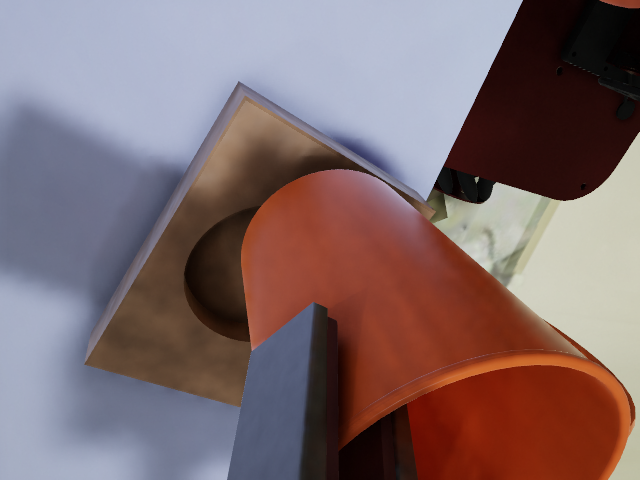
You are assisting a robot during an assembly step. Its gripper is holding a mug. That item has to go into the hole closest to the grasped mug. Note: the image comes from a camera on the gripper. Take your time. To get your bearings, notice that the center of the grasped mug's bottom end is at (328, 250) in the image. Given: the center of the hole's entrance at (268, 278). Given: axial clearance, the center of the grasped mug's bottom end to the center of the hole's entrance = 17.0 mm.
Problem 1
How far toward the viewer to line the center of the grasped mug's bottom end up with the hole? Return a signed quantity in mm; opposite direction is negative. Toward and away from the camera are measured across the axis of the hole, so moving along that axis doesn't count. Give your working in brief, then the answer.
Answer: Leading end at (328, 250), hole at (268, 278)
Gap along the axis ≈ 17.0 mm
Pushed straight in, it lands at (318, 229)
Its miss has a component of 29.2 px toward the viewer
Scale that way ≈ 1.96 px/mm
Offset = 29.2 / 1.96 = 14.9 mm
So: -14.9
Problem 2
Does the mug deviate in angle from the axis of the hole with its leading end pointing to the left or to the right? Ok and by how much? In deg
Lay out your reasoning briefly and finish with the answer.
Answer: Leading end at (328, 250)
50 mm back along its center line: (372, 334)
If it were straight, that would be at (369, 335)
The difference has a component of 3.3 px to the right
At about 3.25 px/mm, that's 3.3 / 3.25 = 1.0 mm
Its back end leans asin(1.0 / 50) = 1° that way, so its leading end points to the left
So: 1° left
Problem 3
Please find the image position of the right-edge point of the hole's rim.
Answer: (345, 250)
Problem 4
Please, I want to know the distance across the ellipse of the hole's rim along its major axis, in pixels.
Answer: 166
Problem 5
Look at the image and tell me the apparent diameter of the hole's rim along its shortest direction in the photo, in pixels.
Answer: 134
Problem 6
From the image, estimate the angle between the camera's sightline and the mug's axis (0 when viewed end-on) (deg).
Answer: 35
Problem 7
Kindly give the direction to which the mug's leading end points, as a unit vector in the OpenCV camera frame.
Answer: [-0.26, -0.49, 0.83]
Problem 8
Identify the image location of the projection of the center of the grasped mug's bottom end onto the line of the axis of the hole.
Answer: (275, 302)
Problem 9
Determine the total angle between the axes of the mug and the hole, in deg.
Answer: 1
